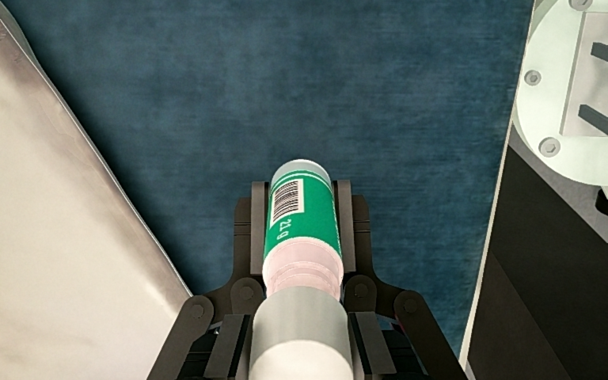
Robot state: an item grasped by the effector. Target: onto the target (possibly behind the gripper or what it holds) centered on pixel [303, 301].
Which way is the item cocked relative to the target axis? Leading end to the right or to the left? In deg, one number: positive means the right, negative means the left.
1
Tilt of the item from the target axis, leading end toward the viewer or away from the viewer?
Away
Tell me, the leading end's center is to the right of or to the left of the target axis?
Left
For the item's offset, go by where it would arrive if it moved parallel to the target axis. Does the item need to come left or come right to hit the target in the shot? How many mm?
Right, 1.0 mm
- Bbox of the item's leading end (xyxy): [253, 285, 348, 366]
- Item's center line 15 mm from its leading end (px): (301, 361)
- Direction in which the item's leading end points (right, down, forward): [-0.01, -0.37, 0.93]
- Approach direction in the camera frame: [-0.02, -0.40, 0.92]
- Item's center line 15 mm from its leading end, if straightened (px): (301, 363)
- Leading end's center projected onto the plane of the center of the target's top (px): (300, 301)
